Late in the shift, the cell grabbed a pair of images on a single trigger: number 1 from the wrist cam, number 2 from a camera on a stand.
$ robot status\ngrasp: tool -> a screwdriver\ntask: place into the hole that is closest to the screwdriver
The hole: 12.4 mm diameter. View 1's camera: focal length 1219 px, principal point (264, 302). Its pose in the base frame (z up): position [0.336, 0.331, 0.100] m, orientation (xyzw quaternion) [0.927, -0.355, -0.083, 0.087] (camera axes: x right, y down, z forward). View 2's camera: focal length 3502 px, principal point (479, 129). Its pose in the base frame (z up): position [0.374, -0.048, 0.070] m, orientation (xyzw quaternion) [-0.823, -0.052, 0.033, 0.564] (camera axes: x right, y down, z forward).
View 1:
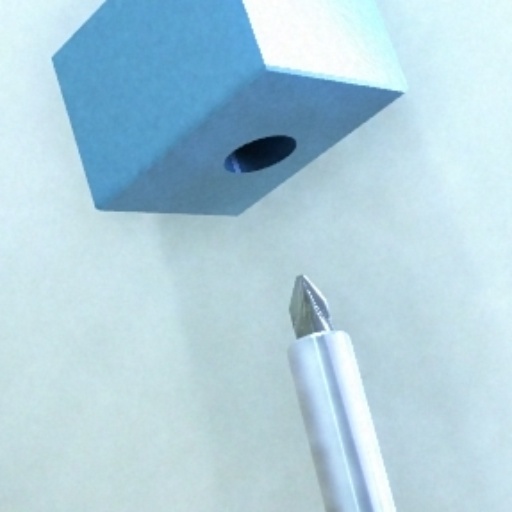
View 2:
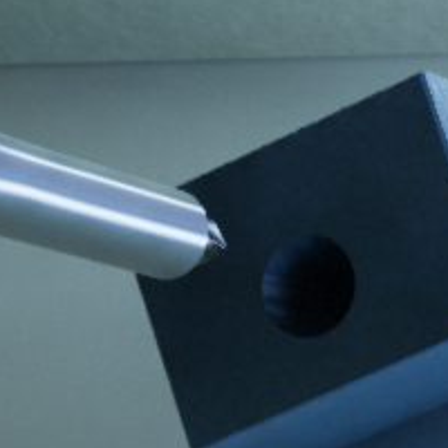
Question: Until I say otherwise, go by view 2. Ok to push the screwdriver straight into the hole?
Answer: No. Tilt the screwdriver's tail end 2° toward the bottom of the picture and 4° nearer to the camera, pivoting on its leading end. Shift the screwdriver 2.1 mm toward the bottom of the picture. Then push it straight in.
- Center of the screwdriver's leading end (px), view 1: (300, 275)
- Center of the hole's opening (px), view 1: (260, 154)
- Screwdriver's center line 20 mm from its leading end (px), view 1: (331, 396)
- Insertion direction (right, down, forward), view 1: [-0.30, -0.91, 0.28]
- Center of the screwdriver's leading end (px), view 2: (224, 250)
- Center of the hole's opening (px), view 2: (308, 286)
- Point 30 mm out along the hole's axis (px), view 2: (187, 262)
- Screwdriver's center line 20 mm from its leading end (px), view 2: (128, 222)
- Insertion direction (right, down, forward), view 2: [0.40, 0.13, 0.91]
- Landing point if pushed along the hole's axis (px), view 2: (312, 268)
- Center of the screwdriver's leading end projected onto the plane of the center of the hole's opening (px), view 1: (257, 150)
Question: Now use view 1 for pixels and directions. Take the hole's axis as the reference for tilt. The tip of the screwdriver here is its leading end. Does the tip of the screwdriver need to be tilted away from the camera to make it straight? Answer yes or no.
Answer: no
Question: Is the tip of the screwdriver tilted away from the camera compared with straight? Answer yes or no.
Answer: yes
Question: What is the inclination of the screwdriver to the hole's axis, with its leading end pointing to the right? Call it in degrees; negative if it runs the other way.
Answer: 4
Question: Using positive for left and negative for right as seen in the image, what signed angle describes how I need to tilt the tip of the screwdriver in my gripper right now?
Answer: 4°
